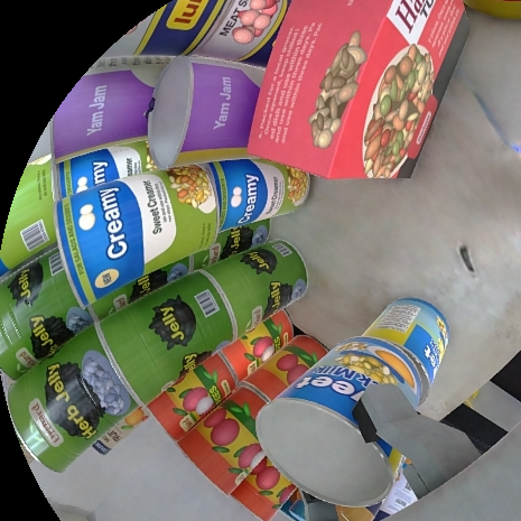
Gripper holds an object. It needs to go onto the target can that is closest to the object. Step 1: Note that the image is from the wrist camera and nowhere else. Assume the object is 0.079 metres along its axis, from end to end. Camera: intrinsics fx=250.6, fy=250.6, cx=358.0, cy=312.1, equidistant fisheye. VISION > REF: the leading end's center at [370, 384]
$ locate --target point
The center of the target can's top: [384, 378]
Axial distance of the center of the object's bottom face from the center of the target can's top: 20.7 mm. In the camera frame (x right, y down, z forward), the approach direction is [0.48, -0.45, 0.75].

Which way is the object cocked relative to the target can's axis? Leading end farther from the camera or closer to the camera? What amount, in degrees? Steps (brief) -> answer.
If it were straight, the object would be seen about 52° from end-on
It's seen about 37° from end-on
Its tail end leans 52 - 37 = 15° closer to the camera, so its leading end points farther from the camera
So: farther, 15 degrees
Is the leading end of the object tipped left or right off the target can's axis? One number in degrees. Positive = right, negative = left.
-2
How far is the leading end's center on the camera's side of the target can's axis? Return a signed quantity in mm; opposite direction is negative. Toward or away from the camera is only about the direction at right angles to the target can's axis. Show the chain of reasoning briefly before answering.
Leading end at [370, 384], target can at [384, 378]
Gap along the axis ≈ 20.7 mm
Pushed straight on, it lands at [382, 367]
Its miss has a component of 8.5 px closer to the camera
Scale that way ≈ 0.84 px/mm
Offset = 8.5 / 0.84 = 10.1 mm
So: 10.1
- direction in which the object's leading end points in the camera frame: [0.36, -0.26, 0.89]
